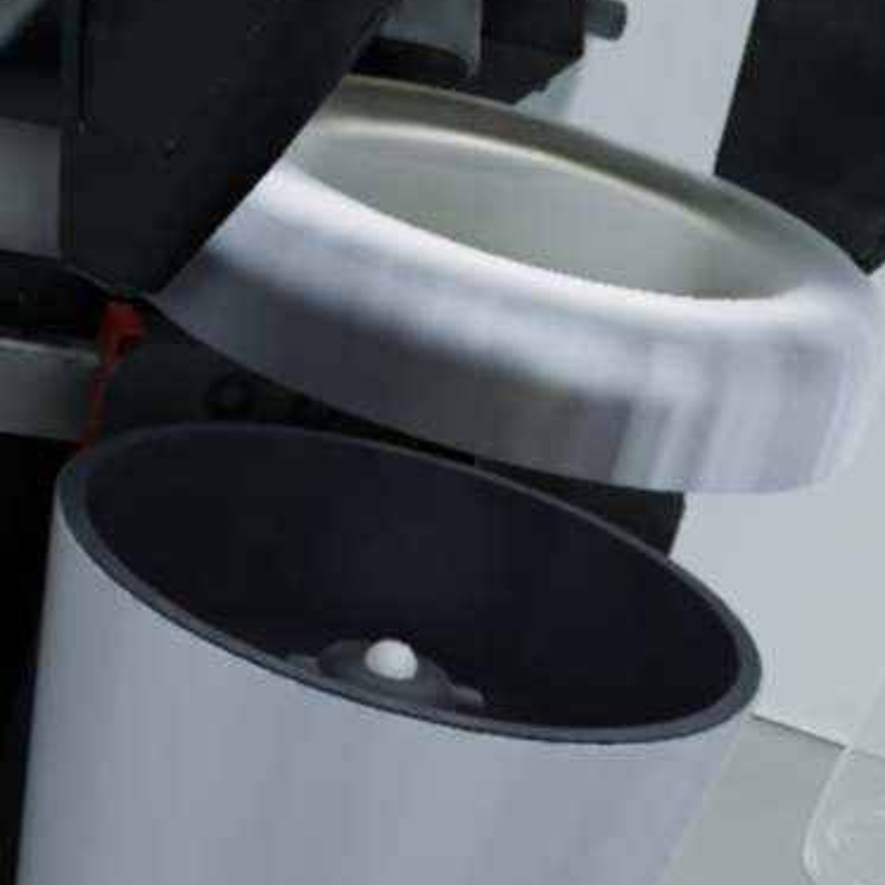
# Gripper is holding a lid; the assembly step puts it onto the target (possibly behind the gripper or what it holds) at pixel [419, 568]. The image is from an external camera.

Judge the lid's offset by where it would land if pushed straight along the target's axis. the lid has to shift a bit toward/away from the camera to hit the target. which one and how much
toward, 6.2 mm
